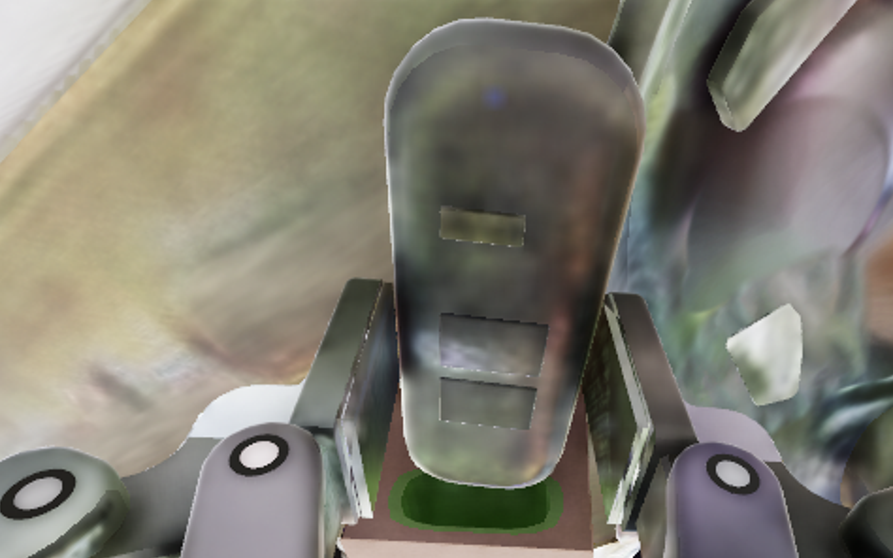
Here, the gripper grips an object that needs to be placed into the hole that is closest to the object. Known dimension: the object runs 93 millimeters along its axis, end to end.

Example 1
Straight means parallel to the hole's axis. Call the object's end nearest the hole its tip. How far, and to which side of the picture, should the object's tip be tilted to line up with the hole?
7° to the right
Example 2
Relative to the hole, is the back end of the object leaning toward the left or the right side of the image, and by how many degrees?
Toward the right side, 7 degrees
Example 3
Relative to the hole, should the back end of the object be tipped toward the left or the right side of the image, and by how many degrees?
Toward the left side, 7 degrees
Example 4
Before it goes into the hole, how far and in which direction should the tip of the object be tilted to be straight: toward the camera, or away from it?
2° toward the camera
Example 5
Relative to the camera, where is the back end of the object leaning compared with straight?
Toward the camera
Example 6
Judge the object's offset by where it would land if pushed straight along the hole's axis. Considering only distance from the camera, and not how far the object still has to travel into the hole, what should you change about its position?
Move it closer to the camera
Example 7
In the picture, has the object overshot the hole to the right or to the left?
It has overshot to the right.
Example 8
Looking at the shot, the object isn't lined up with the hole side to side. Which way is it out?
Right
